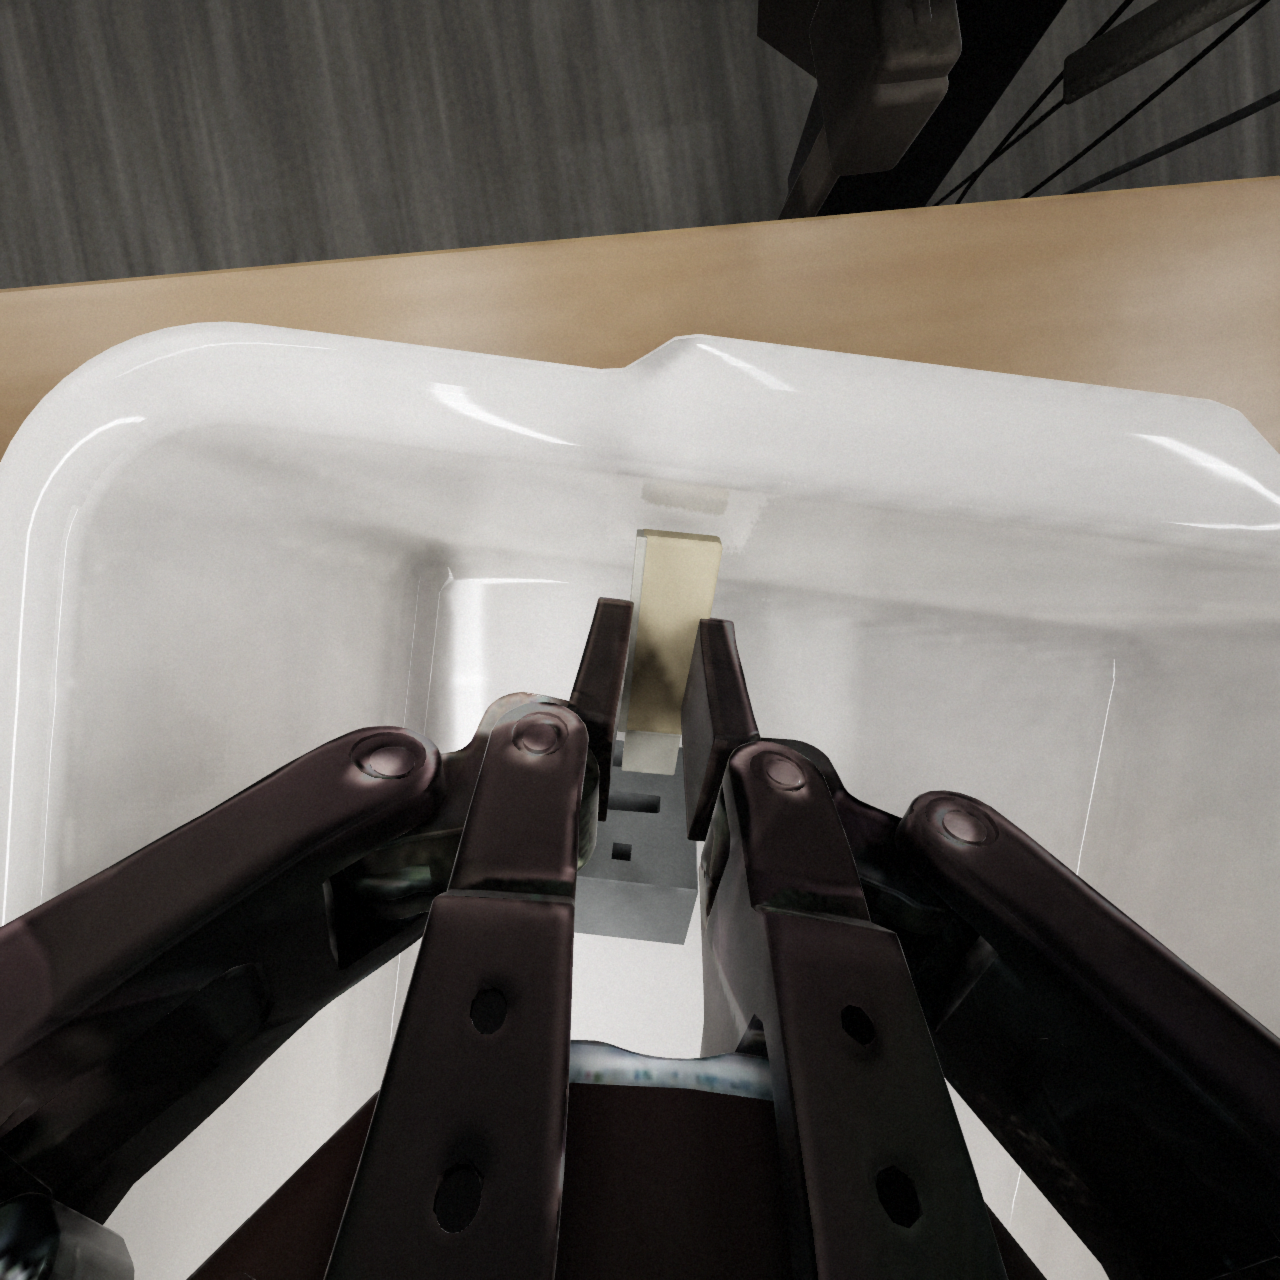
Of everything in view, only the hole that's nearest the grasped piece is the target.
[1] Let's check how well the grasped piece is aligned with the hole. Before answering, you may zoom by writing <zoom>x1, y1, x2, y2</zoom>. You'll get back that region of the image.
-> <zoom>370, 550, 780, 960</zoom>
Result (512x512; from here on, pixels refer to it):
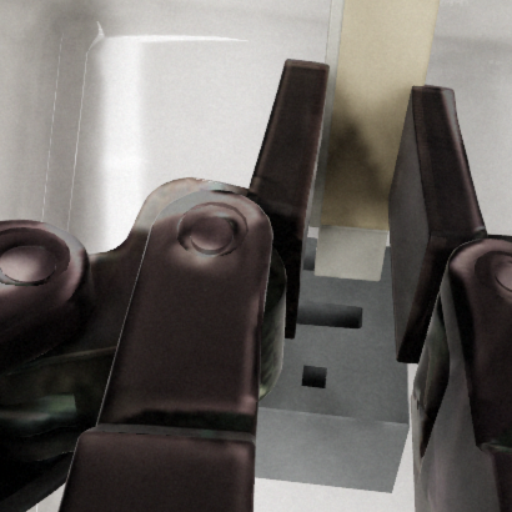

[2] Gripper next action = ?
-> Swing the grasped piece's tail end 3 degrees toward the camera, pivoting on its leading end. Shift the grasped piece 3.8 mm left and 2.0 mm away from the camera. Then guide it straight in.

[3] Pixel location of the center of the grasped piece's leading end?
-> [347, 273]

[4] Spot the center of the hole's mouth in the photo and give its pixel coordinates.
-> [320, 314]

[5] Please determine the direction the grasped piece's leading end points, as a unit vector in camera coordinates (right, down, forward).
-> [-0.09, 0.86, 0.50]

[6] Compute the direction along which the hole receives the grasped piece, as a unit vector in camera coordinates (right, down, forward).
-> [-0.10, 0.83, 0.55]

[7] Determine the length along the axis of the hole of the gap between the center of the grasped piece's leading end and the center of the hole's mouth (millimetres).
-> 14.4 mm

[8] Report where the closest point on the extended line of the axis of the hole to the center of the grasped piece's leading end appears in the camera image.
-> [327, 262]
